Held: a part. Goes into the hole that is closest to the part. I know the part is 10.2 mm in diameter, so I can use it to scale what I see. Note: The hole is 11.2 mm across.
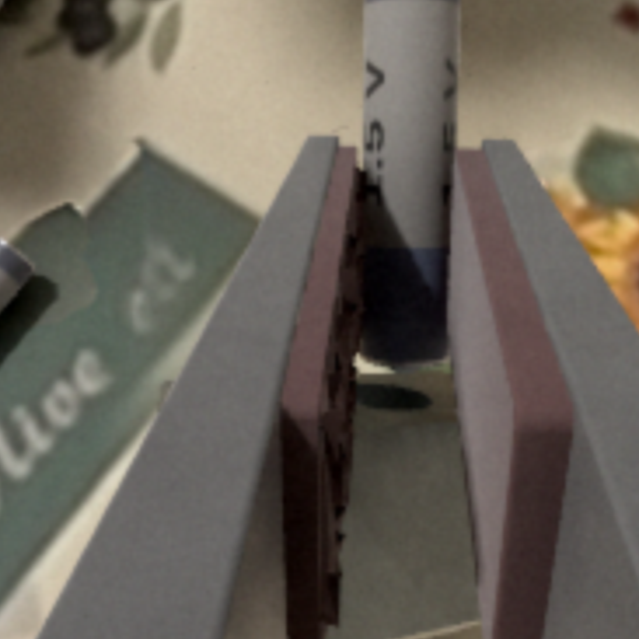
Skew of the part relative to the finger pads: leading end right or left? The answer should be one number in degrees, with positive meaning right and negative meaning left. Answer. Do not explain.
+1

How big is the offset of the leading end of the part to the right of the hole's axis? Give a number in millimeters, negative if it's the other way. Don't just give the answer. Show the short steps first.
Leading end at (404, 370), hole at (383, 396)
Gap along the axis ≈ 3.4 mm
Pushed straight in, it lands at (401, 398)
Its miss has a component of 17.7 px right
Scale that way ≈ 8.72 px/mm
Offset = 17.7 / 8.72 = 2.0 mm
Final answer: +2.0

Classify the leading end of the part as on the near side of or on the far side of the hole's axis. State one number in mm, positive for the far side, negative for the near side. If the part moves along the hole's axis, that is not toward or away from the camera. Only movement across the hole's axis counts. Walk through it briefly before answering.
Leading end at (404, 370), hole at (383, 396)
Gap along the axis ≈ 3.4 mm
Pushed straight in, it lands at (401, 398)
Its miss has a component of 0.3 px to the near side
Scale that way ≈ 2.24 px/mm
Offset = 0.3 / 2.24 = 0.1 mm
Final answer: -0.1

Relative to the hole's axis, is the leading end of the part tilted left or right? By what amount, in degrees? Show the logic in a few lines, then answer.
Leading end at (404, 370)
30 mm back along its center line: (410, 96)
If it were straight, that would be at (436, 97)
The difference has a component of 26.5 px left
At about 9.35 px/mm, that's 26.5 / 9.35 = 2.8 mm
Its rear end leans asin(2.8 / 30) = 5° that way, so its leading end points right
Final answer: 5° right

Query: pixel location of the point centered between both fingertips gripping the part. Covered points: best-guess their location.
(407, 230)

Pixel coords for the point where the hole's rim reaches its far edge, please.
(385, 384)

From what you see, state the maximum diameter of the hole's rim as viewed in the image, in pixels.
98

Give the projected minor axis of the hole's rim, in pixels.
25

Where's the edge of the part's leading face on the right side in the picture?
(449, 371)

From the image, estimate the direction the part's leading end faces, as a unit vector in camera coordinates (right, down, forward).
[-0.01, 0.98, 0.19]

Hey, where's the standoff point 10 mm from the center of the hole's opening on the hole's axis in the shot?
(393, 310)

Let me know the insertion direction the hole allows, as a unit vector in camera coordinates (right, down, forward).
[-0.11, 0.97, 0.21]

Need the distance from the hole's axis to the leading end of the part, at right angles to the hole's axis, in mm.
2.0
